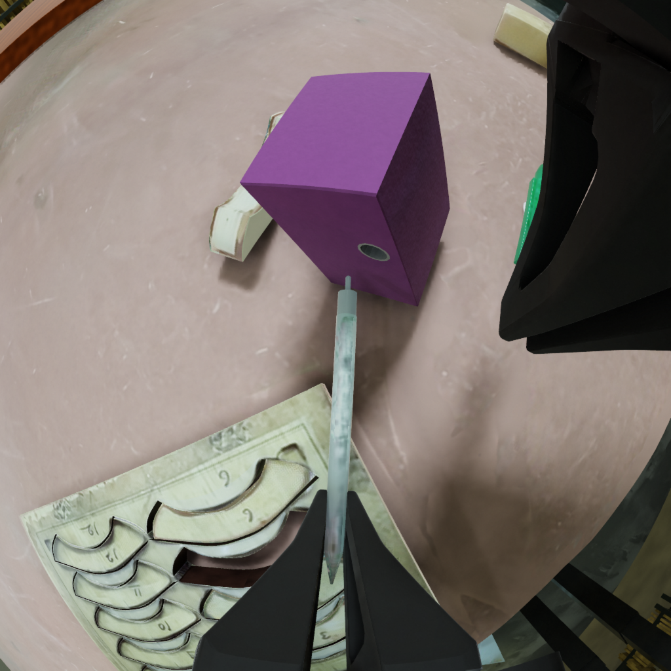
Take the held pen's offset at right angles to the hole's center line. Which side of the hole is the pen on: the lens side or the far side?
the far side

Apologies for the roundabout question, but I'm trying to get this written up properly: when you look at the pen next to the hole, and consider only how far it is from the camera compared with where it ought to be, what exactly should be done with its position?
Move it closer to the camera

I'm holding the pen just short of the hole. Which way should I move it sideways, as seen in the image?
Right.

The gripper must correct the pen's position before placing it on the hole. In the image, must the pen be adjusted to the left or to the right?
To the right

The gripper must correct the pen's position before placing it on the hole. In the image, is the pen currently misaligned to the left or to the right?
To the left

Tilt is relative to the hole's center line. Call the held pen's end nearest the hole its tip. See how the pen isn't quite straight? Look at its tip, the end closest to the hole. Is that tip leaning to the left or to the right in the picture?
Left

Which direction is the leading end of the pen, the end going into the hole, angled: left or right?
left

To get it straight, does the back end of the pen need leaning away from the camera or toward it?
Away from the camera

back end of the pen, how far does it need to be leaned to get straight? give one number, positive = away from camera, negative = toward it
+7.6°

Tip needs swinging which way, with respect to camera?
Toward the camera.
